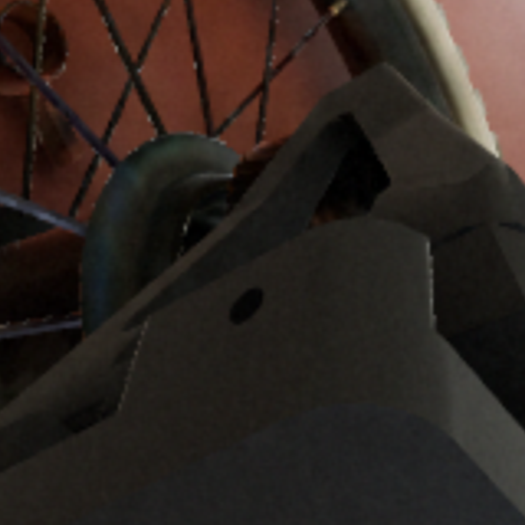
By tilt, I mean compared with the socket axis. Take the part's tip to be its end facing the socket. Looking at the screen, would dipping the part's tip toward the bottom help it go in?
Yes
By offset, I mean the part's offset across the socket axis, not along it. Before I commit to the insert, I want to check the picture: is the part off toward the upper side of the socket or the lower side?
It's off toward the upper side in the picture.
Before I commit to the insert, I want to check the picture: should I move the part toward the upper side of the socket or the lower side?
Move it toward the lower side in the picture.
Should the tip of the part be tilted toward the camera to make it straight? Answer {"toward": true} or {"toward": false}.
{"toward": true}
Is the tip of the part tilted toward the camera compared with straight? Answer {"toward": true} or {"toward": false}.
{"toward": false}
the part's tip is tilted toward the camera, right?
no
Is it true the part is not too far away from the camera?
No
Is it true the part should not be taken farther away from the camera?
Yes
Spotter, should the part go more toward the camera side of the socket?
Yes
